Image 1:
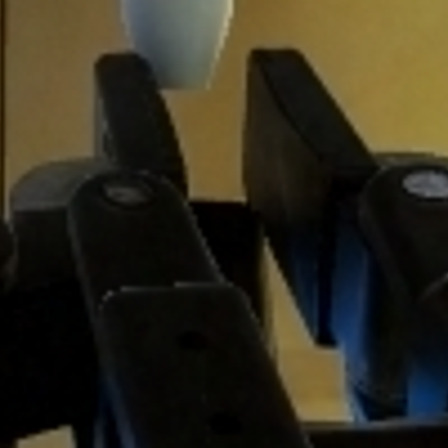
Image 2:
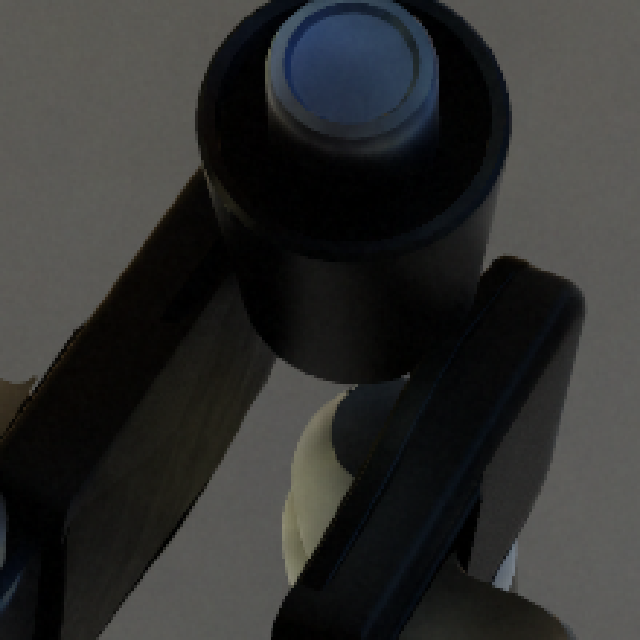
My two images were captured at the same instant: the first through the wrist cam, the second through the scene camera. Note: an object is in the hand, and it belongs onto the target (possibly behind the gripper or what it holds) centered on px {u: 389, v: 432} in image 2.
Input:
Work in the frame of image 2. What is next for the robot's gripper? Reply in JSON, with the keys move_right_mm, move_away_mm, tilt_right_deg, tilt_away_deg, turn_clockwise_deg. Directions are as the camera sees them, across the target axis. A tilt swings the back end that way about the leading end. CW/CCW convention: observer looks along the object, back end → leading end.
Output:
{"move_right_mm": 1.0, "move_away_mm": -5.6, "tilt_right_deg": -2, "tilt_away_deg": -4, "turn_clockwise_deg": 0}
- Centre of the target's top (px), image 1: (178, 89)
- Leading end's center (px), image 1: (202, 207)
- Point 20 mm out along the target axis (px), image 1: (180, 248)
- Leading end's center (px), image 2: (358, 280)
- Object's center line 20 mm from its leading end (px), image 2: (354, 143)
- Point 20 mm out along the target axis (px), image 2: (380, 335)
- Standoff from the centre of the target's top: 1.51 cm
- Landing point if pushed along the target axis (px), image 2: (366, 356)
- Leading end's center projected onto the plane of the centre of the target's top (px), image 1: (200, 90)

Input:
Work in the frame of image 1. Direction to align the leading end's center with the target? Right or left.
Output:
Left
